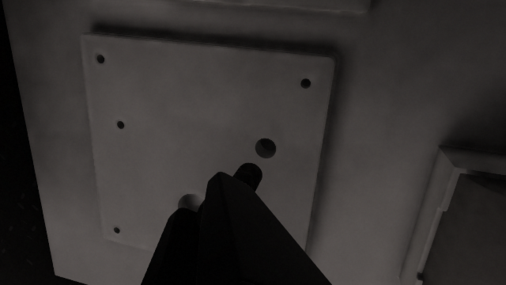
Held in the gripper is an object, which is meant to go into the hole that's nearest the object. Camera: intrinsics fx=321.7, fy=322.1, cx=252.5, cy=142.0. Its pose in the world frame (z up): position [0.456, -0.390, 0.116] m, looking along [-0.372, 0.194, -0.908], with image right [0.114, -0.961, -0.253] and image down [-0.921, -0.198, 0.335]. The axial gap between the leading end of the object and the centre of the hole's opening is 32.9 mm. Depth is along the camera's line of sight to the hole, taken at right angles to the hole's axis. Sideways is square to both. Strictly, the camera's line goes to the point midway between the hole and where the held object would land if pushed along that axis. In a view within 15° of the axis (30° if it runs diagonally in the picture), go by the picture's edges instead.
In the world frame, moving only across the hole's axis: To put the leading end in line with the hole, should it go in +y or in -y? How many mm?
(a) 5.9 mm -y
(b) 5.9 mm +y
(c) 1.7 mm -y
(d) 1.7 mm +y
d
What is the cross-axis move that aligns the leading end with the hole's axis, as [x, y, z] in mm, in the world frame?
[-4.1, 1.7, 0.0]
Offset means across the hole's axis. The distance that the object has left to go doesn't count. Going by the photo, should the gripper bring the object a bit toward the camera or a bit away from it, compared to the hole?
A bit away from the camera, 4.4 mm.
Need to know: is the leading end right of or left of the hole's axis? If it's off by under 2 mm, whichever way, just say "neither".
neither
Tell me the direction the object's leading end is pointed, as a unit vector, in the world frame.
[-0.01, 0.00, -1.00]
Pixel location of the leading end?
[250, 173]
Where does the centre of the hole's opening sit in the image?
[265, 148]
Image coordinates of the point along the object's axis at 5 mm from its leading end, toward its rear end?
[246, 180]
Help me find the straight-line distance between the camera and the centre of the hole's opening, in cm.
13.6 cm
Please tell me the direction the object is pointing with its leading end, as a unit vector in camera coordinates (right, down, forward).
[0.25, -0.33, 0.91]
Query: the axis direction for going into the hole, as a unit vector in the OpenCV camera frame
[0.25, -0.34, 0.91]
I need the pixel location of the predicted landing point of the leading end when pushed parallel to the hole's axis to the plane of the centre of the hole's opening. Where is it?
[270, 140]
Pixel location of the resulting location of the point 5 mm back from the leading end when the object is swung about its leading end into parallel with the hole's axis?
[246, 180]
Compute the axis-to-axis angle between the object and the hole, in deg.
1°
